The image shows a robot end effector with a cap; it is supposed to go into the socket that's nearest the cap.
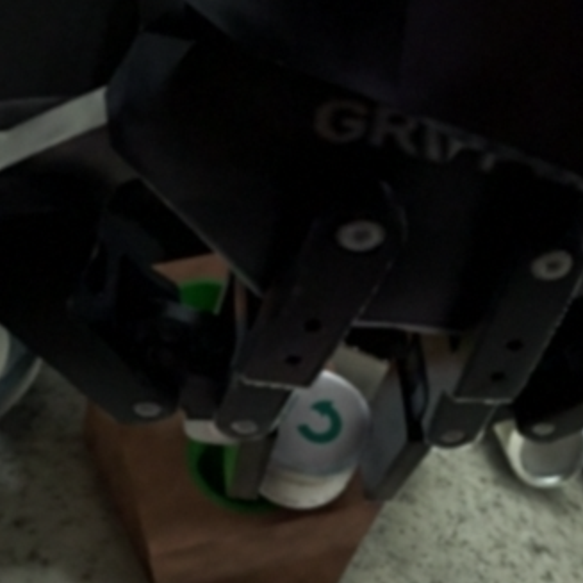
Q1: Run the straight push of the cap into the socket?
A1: Not yet. Tilt the cap's tail end 3.8 deg left and 4.7 deg farther from the camera, pivoting on its leading end. Move the cap 0.0122 m left and 0.0016 m farther from the camera. Then slide it straight in.
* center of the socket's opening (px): [252, 454]
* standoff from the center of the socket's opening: 0.0073 m
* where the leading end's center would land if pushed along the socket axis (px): [294, 467]
